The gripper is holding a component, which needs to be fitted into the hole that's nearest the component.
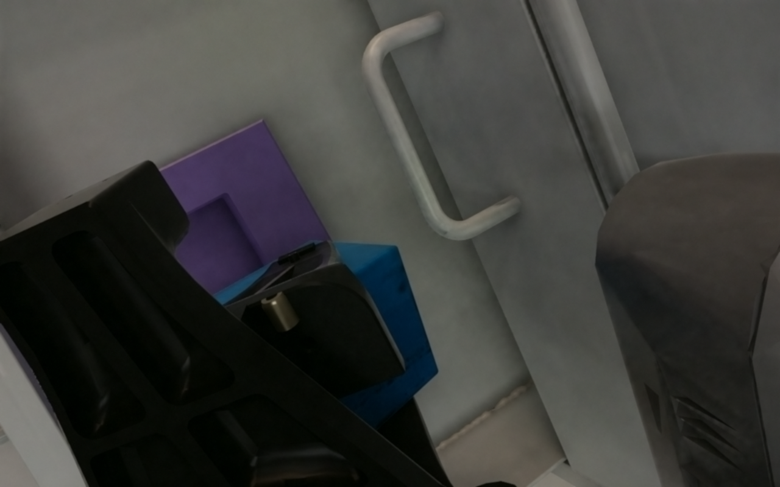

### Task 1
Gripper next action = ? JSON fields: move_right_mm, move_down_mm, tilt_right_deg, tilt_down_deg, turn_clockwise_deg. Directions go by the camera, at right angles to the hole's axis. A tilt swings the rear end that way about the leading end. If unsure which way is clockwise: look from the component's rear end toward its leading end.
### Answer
{"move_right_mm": -27.1, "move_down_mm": -15.7, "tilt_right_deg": -20, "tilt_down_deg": -3, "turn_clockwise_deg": -5}

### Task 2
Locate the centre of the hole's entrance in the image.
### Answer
x=201, y=283

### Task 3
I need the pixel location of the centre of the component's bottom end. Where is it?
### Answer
x=283, y=327

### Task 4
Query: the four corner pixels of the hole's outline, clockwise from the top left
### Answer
x=96, y=259, x=226, y=191, x=293, y=303, x=175, y=378

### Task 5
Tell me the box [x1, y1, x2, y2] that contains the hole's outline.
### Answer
[96, 191, 293, 378]

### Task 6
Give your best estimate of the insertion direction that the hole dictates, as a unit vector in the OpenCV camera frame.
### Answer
[-0.37, 0.01, 0.93]

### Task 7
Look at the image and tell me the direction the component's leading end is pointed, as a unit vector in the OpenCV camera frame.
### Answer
[-0.67, -0.04, 0.74]

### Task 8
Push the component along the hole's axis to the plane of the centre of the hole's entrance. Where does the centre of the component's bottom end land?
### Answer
x=274, y=321
